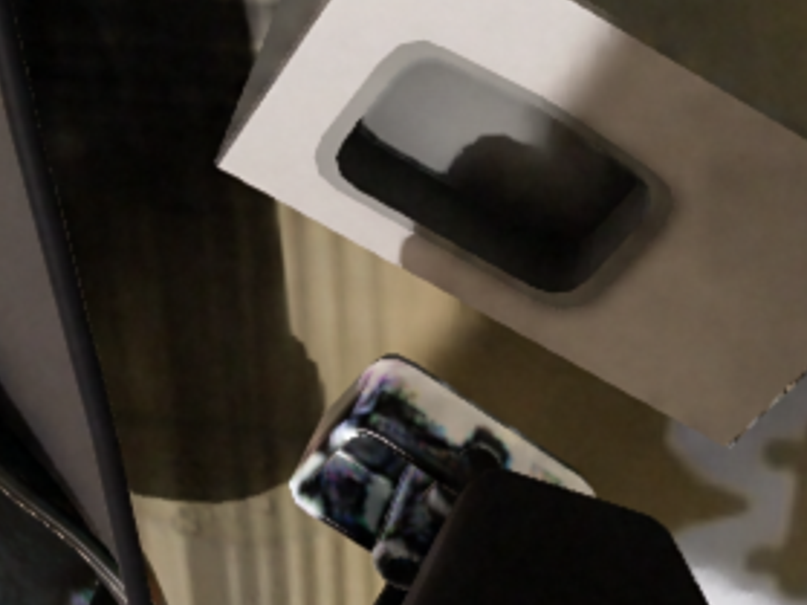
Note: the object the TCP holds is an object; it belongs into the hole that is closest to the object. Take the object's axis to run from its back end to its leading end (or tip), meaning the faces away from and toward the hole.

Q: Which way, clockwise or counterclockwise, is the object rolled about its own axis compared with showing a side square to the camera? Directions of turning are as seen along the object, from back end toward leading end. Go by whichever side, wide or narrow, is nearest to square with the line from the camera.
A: clockwise
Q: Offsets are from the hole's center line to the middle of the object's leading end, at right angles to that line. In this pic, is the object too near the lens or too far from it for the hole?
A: Too far
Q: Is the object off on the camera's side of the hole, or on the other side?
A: the other side
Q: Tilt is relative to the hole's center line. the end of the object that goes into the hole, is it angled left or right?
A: right
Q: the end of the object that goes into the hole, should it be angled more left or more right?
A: left
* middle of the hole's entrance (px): (495, 177)
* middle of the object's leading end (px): (459, 456)
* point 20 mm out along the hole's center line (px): (455, 358)
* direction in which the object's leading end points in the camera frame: [0.28, -0.56, 0.78]
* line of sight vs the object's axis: 46 degrees
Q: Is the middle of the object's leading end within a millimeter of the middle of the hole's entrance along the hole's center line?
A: no
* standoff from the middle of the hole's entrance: 18.8 mm
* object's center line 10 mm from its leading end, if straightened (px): (437, 563)
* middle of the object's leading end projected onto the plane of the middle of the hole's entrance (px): (495, 283)
